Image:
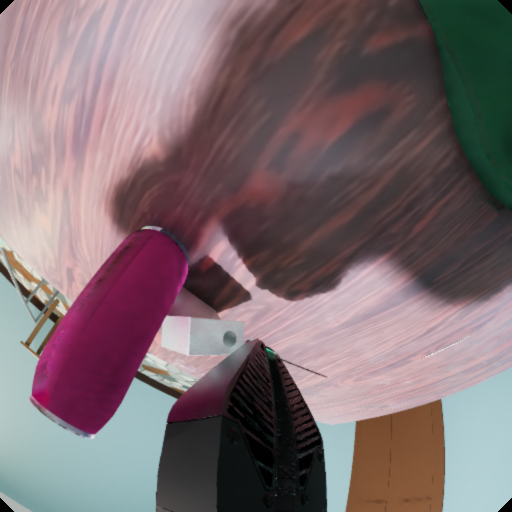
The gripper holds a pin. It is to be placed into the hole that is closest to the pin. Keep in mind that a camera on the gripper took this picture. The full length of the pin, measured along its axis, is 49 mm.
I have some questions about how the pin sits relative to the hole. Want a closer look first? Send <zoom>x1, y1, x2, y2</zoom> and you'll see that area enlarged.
<zoom>190, 290, 300, 400</zoom>
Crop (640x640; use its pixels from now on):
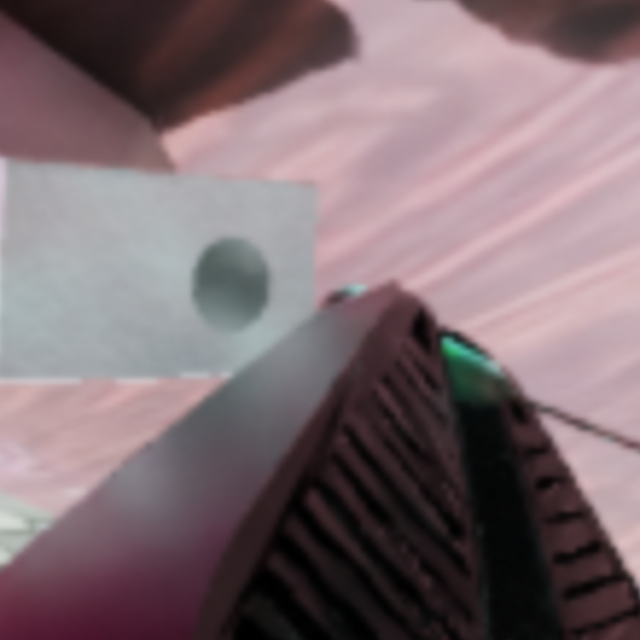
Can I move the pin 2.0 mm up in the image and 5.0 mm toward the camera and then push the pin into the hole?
Not yet. Swing the pin's tail end 11 degrees up in the image and 6 degrees away from the camera, pivoting on its leading end. Then make that move, and guide it straight in.
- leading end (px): (344,321)
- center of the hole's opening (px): (232,285)
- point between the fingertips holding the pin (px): (399,323)
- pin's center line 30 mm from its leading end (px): (582,425)
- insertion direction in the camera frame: [-0.69, 0.19, 0.70]
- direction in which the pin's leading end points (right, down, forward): [-0.58, 0.03, 0.81]
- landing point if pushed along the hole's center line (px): (272,312)
